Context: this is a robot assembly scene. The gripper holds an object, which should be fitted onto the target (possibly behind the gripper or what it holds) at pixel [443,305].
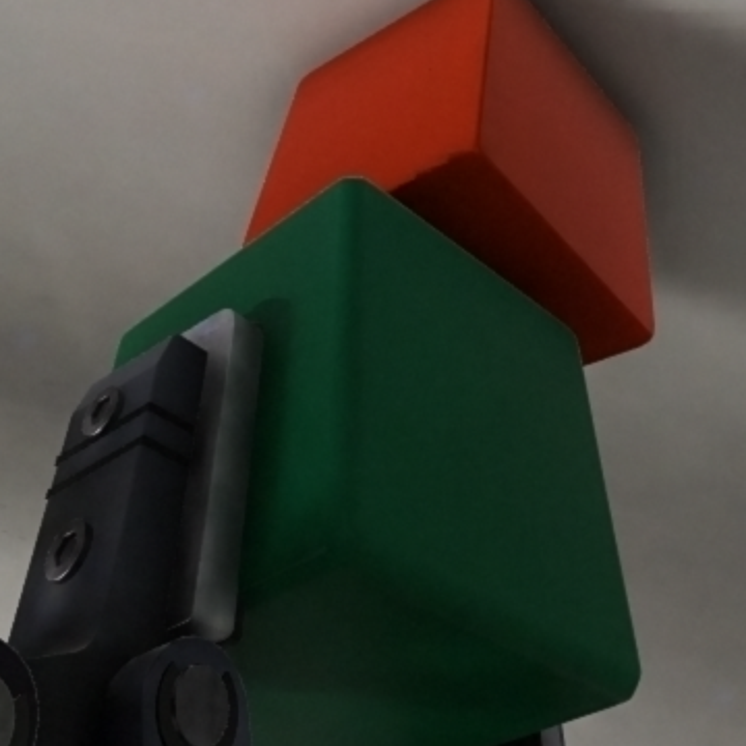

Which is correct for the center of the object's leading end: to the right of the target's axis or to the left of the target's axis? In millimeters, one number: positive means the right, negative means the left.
-14
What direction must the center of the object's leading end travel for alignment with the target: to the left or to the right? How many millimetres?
Right, 14 mm
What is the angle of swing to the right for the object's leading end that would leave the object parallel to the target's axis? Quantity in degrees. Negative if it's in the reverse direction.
+8
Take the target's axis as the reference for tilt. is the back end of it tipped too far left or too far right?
right
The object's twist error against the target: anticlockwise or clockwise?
The twist error is anticlockwise.
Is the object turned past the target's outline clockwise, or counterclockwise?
counterclockwise
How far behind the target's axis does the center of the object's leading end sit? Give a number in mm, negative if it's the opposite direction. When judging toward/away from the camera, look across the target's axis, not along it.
-2
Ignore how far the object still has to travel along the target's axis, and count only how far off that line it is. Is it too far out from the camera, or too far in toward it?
Too far in toward the camera, 2 mm.
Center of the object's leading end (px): (349, 330)
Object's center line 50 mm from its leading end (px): (341, 701)
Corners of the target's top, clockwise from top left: (231, 267), (476, 146), (660, 343), (418, 425)
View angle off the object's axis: 53°
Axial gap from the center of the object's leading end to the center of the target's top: 9 mm
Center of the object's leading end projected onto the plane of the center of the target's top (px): (359, 284)
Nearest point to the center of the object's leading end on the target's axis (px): (438, 352)
